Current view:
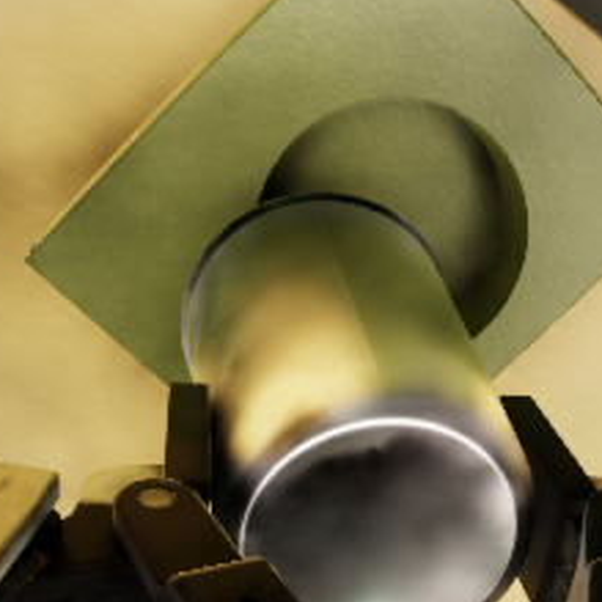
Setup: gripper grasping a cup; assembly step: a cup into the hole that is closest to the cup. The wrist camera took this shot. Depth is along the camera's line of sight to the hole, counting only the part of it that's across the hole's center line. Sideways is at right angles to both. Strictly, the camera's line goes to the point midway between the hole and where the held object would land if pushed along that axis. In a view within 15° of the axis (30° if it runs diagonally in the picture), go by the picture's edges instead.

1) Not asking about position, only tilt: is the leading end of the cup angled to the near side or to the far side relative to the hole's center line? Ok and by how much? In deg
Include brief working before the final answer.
Leading end at (317, 324)
50 mm back along its center line: (346, 421)
If it were straight, that would be at (347, 416)
The difference has a component of 4.0 px to the far side
At about 4.69 px/mm, that's 4.0 / 4.69 = 0.9 mm
Its rear end leans asin(0.9 / 50) = 1° that way, so its leading end points to the near side
So: Near side, 1 degree
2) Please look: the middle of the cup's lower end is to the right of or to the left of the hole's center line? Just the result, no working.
Left
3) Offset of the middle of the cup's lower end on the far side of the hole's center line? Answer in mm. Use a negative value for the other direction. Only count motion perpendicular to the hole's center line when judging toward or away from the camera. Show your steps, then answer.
Leading end at (317, 324), hole at (394, 238)
Gap along the axis ≈ 12.8 mm
Pushed straight in, it lands at (312, 307)
Its miss has a component of 23.9 px to the far side
Scale that way ≈ 3.8 px/mm
Offset = 23.9 / 3.8 = 6.3 mm
So: 6.3
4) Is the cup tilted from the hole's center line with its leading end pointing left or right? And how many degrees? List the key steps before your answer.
Leading end at (317, 324)
50 mm back along its center line: (346, 421)
If it were straight, that would be at (347, 416)
The difference has a component of 2.7 px left
At about 5.26 px/mm, that's 2.7 / 5.26 = 0.5 mm
Its rear end leans asin(0.5 / 50) = 1° that way, so its leading end points right
So: Right, 1 degree
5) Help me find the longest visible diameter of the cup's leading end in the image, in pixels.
270 px
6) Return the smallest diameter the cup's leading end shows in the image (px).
250 px
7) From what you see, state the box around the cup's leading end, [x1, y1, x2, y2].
[181, 192, 450, 444]
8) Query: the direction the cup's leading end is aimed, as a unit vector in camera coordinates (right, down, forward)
[0.03, -0.38, 0.92]
